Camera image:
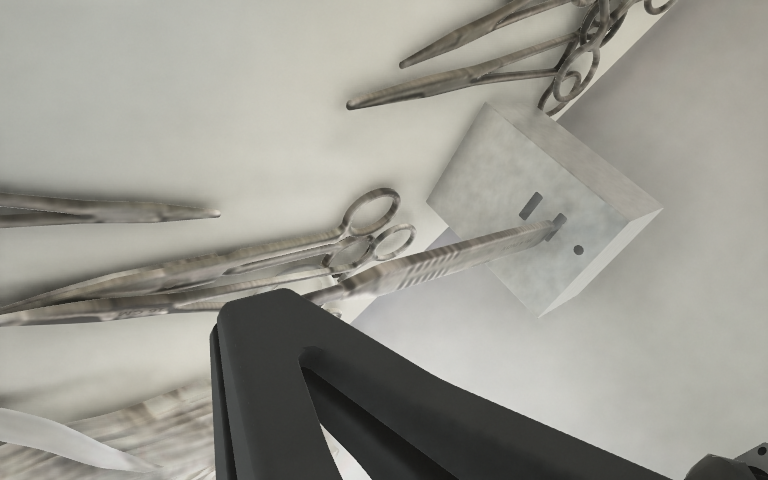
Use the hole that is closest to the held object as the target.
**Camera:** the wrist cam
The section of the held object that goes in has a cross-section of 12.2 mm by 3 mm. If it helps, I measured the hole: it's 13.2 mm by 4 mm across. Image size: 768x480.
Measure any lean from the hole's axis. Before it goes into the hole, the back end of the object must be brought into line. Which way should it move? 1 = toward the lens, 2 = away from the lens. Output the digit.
2

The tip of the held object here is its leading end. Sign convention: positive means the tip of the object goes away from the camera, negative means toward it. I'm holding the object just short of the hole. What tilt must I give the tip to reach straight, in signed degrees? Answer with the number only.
-5

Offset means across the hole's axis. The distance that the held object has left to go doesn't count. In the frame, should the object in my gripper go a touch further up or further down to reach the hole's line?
up

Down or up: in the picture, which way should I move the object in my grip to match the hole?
up

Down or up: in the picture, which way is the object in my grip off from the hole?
down
